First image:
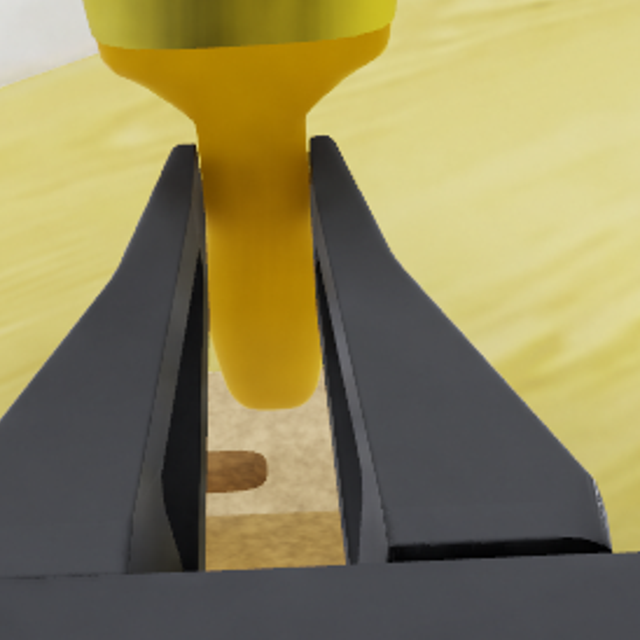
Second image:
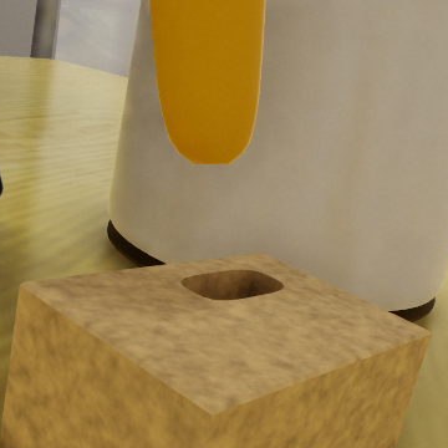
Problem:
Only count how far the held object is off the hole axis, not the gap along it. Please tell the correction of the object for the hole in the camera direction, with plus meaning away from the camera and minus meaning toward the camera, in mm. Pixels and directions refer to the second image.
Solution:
+11 mm
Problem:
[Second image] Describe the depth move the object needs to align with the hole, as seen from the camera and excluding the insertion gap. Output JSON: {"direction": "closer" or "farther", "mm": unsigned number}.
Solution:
{"direction": "farther", "mm": 11}
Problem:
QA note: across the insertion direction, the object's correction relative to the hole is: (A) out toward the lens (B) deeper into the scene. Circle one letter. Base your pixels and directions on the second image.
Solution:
B
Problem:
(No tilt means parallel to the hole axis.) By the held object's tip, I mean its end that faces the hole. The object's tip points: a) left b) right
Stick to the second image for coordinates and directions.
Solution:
b
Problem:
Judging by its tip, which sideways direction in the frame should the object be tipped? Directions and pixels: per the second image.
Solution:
Left
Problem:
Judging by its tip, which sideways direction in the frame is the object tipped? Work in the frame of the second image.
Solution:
Right
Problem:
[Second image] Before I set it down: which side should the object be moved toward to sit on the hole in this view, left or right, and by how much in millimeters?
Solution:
Right, 8 millimeters
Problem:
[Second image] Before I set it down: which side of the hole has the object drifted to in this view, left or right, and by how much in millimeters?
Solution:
Left, 8 millimeters
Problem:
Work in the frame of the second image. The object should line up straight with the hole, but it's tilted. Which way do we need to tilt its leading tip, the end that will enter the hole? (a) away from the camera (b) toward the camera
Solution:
a
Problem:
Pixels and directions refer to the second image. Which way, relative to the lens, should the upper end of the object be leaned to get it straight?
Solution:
Toward the lens
